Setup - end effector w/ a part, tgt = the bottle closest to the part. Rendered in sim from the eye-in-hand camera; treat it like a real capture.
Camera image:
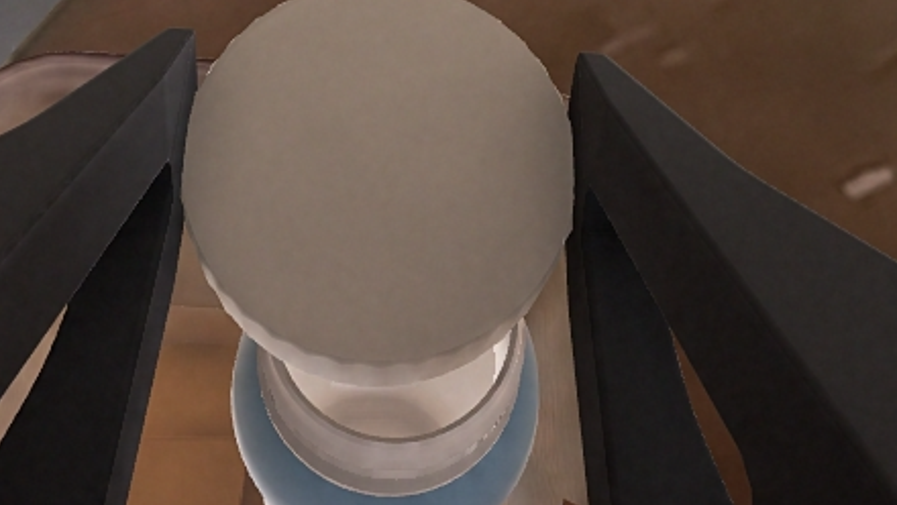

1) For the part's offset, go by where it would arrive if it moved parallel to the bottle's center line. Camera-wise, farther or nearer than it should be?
Farther
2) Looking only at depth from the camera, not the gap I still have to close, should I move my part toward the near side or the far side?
Toward the near side.
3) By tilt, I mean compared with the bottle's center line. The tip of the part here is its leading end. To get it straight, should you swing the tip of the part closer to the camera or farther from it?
closer
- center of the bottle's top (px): (393, 311)
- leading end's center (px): (376, 194)
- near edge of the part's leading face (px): (358, 387)
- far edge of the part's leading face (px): (391, 27)
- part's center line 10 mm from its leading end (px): (378, 166)
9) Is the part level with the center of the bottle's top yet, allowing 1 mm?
no
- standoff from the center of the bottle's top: 34.4 mm
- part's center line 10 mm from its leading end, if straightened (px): (378, 157)
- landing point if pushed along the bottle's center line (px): (370, 293)
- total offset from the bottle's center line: 4.0 mm
